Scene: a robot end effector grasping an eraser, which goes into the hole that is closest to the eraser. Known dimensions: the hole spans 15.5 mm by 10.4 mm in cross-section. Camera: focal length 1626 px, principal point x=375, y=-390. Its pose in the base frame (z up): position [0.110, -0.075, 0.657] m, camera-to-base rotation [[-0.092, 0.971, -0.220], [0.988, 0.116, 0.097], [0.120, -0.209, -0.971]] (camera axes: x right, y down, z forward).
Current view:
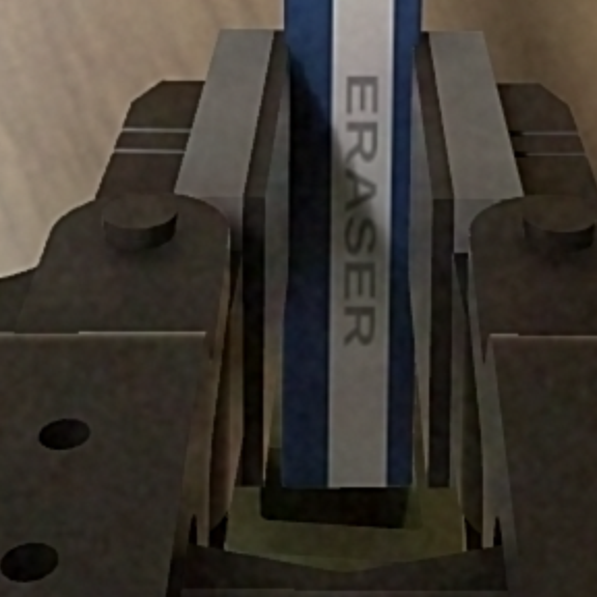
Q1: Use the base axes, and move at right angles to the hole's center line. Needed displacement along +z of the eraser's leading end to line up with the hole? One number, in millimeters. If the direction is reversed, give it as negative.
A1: -2
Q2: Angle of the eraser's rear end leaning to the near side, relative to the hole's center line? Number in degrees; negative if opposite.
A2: 0.7
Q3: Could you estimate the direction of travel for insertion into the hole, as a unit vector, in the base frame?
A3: [0.94, 0.00, -0.35]
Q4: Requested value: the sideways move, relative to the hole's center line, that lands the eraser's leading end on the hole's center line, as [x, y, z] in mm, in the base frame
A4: [-0.7, -0.1, -1.7]
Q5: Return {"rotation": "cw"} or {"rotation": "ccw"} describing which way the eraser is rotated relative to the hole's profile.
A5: {"rotation": "cw"}
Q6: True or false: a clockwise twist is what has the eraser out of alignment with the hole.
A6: True
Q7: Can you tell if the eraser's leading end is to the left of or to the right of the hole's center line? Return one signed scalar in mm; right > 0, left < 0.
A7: 0
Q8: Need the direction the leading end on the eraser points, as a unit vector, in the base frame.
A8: [0.93, 0.12, -0.34]
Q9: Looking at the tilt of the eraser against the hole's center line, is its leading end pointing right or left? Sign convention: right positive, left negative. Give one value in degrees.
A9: 6.6
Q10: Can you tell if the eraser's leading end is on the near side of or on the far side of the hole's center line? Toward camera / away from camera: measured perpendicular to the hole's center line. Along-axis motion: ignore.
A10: Near side
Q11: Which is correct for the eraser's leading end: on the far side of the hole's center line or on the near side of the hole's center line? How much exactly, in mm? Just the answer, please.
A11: Near side, 2 mm
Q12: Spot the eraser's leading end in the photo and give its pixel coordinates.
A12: x=346, y=464
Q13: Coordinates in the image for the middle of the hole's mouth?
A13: x=339, y=487
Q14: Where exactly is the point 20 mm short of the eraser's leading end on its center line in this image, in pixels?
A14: x=349, y=269
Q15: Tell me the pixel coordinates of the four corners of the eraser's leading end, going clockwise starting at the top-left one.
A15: x=282, y=440, x=409, y=439, x=413, y=489, x=280, y=490
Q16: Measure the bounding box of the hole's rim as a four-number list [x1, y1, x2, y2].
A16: [259, 447, 423, 530]
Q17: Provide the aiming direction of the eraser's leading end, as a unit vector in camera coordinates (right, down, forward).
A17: [-0.01, 0.99, 0.14]
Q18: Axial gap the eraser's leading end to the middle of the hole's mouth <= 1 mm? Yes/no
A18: No
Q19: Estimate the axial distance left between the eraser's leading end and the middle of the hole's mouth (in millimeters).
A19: 4 mm
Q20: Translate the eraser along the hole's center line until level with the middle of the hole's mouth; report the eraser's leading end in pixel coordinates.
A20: x=341, y=501
